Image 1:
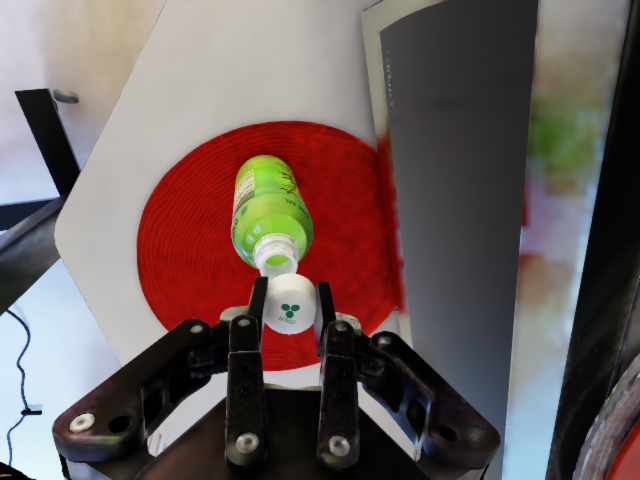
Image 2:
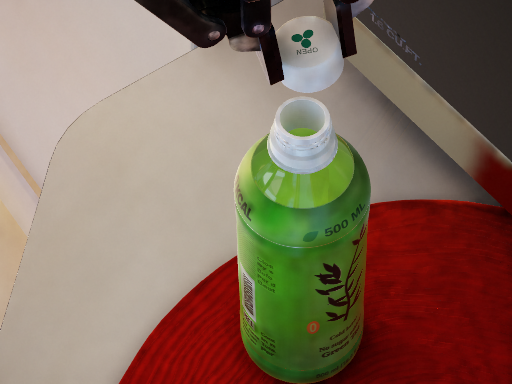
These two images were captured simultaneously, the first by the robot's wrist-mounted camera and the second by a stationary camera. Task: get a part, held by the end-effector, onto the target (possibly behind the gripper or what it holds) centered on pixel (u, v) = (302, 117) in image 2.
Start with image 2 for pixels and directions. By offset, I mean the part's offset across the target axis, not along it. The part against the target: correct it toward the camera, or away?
toward the camera
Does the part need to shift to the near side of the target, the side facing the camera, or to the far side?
near
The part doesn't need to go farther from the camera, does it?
No, it doesn't.
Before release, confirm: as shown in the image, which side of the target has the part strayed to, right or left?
Right
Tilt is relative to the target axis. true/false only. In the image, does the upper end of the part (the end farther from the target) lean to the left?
true
